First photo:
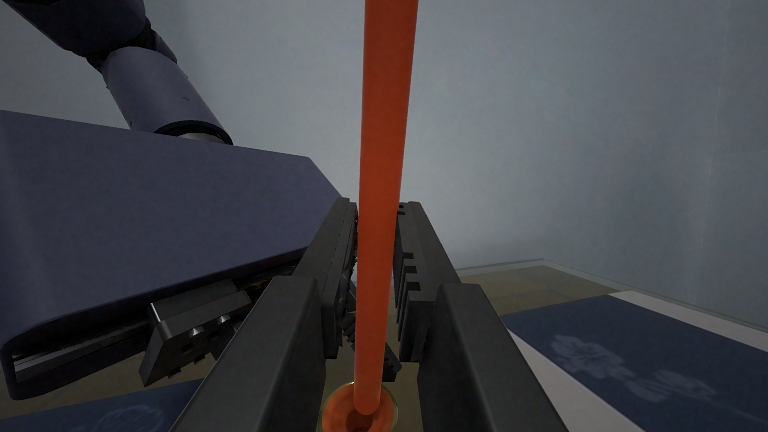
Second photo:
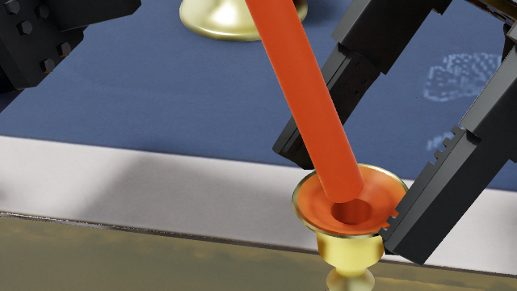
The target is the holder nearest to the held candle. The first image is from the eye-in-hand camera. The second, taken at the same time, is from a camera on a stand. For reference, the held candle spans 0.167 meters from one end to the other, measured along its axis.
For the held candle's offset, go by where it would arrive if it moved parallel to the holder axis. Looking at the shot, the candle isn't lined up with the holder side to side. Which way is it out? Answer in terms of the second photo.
Left

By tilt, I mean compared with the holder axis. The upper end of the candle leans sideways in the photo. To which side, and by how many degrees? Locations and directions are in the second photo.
Left, 19°

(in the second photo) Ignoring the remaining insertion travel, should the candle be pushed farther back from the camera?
Yes.

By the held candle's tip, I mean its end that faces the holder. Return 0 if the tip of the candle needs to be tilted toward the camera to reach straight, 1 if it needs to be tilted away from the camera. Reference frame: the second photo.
1

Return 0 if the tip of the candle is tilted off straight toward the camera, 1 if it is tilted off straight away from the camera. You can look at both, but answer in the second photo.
0
